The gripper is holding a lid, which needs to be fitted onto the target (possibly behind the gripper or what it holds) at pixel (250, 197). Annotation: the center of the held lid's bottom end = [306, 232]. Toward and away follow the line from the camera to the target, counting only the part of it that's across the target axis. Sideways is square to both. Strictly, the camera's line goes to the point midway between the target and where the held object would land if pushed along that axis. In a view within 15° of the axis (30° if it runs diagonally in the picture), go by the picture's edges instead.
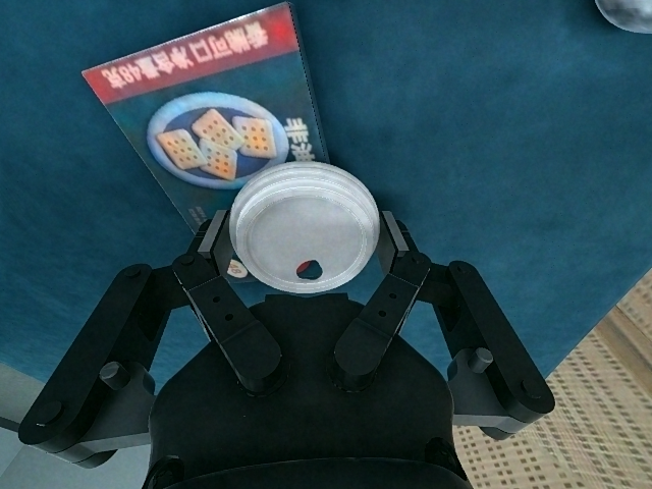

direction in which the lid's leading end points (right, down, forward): [-0.07, -0.63, 0.77]
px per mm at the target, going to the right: 1.8
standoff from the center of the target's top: 14 mm
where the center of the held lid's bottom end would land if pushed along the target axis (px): [308, 218]
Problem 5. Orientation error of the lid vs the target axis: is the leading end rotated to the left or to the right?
left
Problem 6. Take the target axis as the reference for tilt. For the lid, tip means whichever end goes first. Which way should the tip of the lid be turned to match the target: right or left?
Right
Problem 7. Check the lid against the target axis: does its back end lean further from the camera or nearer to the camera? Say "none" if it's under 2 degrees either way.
nearer
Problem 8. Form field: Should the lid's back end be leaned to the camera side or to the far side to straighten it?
The back end should be leaned 3.2° to the far side.
